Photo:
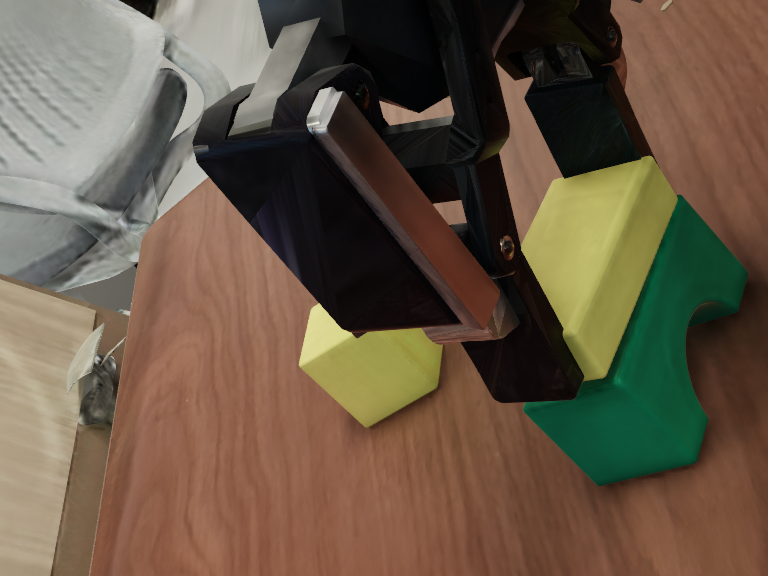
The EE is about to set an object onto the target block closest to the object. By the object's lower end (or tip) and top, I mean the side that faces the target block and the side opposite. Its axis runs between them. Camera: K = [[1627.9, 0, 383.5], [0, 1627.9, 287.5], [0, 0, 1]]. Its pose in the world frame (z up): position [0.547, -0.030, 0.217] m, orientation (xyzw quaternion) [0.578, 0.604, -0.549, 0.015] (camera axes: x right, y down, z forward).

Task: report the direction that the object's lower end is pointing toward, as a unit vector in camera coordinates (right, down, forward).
[0.54, 0.71, 0.45]
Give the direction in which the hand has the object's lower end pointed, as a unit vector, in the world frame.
[0.06, -0.13, -0.99]
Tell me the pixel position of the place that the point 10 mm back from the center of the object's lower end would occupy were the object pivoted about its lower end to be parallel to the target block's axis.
x=566, y=267
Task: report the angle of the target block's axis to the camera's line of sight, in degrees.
61.0°
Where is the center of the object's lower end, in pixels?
x=592, y=295
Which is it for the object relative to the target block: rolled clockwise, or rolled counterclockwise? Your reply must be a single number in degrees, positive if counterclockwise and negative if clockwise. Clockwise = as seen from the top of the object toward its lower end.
-1.0
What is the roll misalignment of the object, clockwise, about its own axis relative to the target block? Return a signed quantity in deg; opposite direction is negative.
1.0
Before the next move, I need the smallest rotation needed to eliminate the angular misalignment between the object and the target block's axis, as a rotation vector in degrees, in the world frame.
[8, 3, 0]
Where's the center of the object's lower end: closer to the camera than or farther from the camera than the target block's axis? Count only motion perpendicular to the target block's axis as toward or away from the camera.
closer
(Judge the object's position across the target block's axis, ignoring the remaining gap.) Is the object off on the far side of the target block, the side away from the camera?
No
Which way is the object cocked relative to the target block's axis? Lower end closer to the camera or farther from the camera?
farther
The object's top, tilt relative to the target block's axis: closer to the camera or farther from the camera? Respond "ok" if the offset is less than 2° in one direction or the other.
closer
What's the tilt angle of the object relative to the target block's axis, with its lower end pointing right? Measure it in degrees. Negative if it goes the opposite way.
-7.8
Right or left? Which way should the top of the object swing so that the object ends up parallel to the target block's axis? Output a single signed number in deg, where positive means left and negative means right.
7.8
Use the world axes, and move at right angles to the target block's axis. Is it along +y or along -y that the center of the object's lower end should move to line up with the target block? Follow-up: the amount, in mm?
-y, 1 mm
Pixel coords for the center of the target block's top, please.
x=602, y=298
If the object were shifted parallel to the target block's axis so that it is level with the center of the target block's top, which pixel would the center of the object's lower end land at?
x=602, y=304
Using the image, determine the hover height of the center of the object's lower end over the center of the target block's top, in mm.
4 mm
